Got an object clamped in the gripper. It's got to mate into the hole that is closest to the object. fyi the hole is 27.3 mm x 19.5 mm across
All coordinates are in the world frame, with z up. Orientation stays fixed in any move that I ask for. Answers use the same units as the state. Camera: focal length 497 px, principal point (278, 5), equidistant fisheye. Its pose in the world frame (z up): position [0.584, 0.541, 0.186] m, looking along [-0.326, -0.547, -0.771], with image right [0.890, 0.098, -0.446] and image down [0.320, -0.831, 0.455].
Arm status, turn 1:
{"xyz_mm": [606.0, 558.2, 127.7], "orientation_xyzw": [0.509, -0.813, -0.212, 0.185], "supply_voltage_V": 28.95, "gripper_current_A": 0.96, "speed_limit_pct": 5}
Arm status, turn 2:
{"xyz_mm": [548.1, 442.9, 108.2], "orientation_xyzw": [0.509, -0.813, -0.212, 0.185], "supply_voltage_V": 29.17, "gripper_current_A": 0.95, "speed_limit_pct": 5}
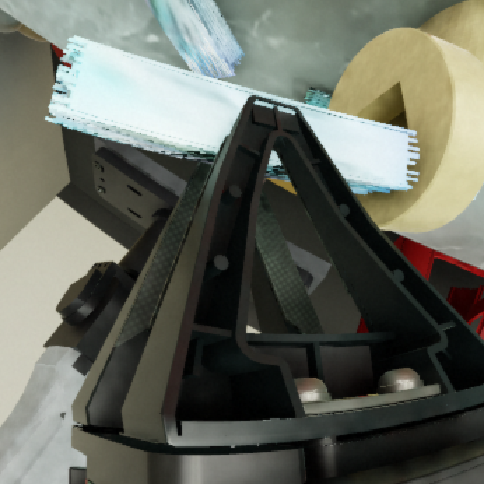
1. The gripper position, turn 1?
[606.0, 558.2, 127.7]
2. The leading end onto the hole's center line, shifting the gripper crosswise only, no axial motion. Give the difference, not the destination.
[-10.3, -0.2, -14.5]
